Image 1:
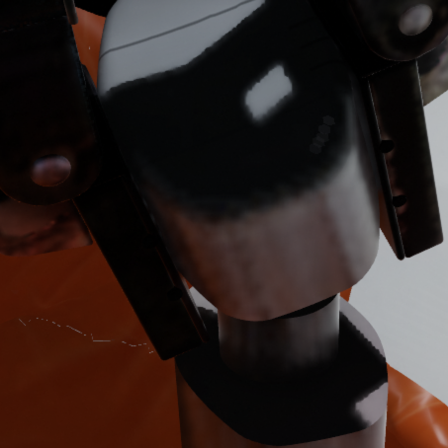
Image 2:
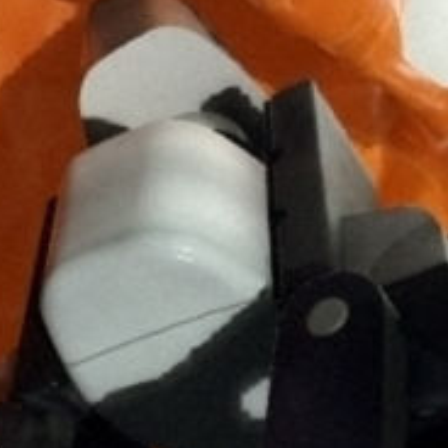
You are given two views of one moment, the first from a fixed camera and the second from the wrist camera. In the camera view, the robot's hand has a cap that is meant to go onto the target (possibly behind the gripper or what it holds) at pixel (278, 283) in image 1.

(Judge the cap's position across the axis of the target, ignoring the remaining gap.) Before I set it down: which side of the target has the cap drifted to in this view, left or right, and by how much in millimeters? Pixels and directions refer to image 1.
Left, 2.7 millimeters

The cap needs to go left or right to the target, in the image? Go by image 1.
Right

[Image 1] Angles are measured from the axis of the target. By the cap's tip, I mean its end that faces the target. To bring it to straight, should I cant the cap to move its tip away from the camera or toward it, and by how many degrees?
Tip toward the camera, 21°

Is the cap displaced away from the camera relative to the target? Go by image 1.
No

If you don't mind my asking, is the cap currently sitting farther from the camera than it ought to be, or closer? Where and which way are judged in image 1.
closer

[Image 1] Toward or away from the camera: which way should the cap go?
Away from the camera

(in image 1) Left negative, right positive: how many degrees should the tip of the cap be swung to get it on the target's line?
-12°

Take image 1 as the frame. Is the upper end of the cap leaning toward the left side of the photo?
Yes
